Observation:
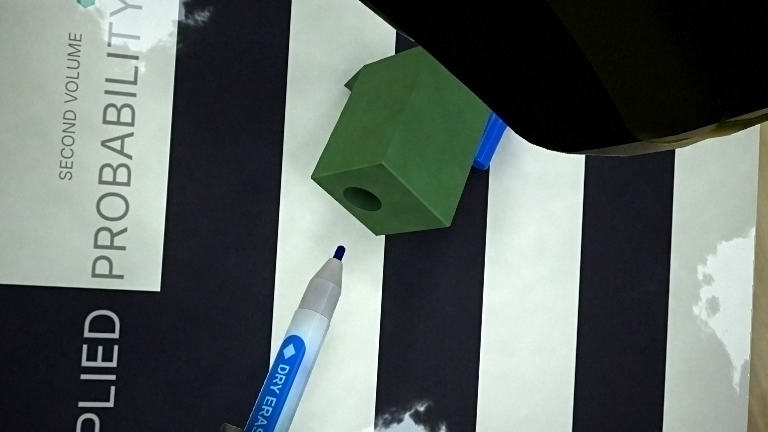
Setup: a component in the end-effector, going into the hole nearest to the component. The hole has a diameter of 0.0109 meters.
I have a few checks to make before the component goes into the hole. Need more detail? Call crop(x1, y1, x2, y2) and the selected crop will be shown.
crop(200, 140, 440, 380)
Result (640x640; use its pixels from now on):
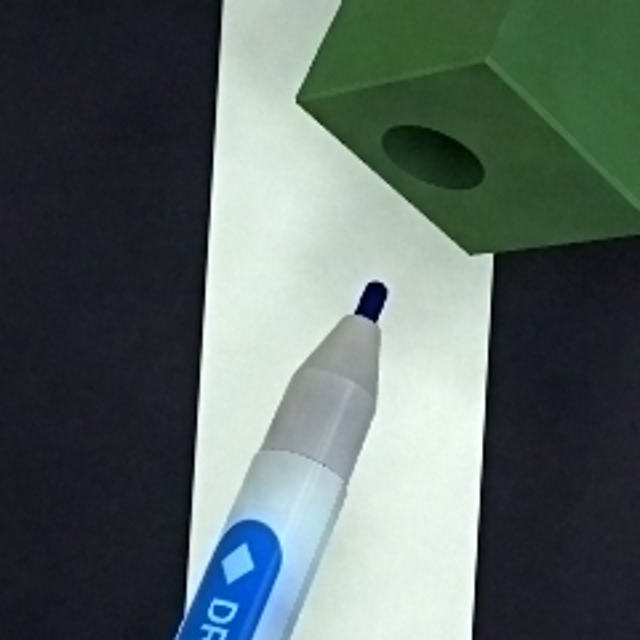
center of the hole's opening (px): (433, 158)
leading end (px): (379, 284)
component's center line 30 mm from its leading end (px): (270, 550)
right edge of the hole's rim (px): (483, 179)
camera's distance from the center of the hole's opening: 20.6 cm
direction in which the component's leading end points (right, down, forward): [0.31, -0.79, 0.52]
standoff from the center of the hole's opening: 12.0 mm
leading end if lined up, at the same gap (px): (389, 258)
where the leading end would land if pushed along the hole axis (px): (421, 185)

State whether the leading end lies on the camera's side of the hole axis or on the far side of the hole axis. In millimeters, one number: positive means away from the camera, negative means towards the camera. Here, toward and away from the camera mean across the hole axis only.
6.4

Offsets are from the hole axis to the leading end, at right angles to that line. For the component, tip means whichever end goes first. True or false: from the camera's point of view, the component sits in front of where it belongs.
False

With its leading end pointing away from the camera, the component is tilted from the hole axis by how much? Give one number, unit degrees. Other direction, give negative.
4

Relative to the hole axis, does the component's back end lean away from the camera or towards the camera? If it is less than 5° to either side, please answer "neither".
neither
